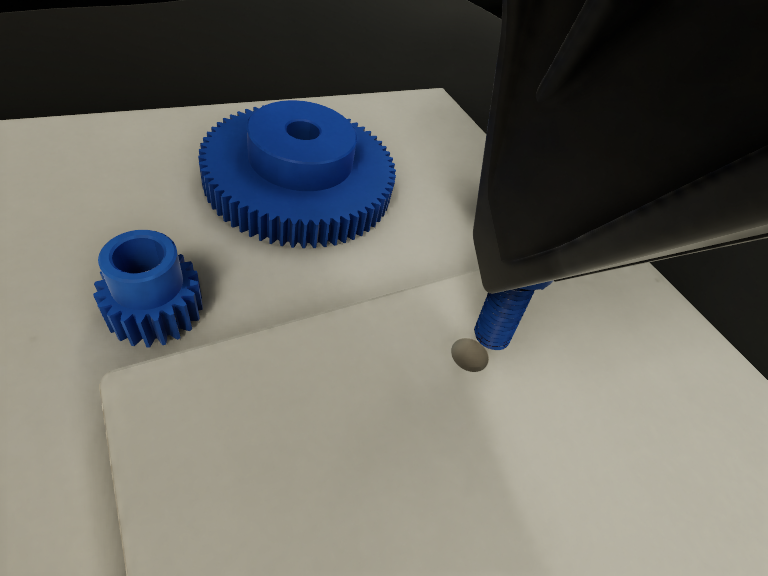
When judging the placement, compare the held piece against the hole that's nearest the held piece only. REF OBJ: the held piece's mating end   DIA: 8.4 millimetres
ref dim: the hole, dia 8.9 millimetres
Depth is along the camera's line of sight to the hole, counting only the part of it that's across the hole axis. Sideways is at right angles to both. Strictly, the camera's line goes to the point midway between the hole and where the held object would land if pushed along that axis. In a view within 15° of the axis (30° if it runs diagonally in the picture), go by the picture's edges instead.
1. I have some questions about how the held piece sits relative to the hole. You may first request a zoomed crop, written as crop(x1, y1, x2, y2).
crop(420, 250, 550, 380)
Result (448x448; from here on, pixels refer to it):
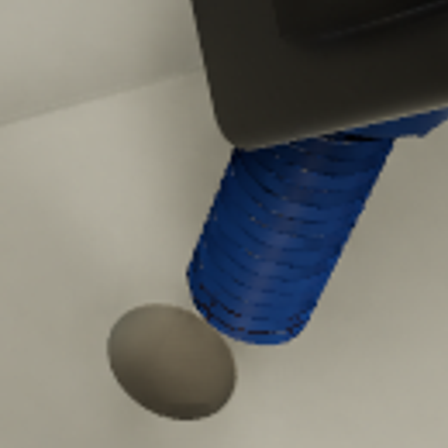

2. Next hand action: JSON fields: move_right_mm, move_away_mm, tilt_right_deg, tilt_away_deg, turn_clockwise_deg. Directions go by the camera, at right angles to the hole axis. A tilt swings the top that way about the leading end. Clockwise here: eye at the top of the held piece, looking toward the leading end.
{"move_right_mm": -1.8, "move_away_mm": -1.2, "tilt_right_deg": 7, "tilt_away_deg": -4, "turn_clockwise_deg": 0}

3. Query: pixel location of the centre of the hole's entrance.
(172, 359)

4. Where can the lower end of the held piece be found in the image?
(247, 295)

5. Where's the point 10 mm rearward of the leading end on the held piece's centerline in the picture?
(292, 188)

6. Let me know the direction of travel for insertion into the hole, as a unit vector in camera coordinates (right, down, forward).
[-0.19, 0.62, 0.76]

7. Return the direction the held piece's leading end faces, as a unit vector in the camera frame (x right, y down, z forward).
[-0.11, 0.72, 0.68]

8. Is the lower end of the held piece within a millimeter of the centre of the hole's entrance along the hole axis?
no

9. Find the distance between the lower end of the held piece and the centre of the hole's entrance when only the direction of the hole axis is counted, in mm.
8.5 mm

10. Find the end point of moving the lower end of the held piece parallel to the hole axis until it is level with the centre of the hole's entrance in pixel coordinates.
(202, 362)

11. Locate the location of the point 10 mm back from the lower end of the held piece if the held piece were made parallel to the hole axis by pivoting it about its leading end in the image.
(307, 205)
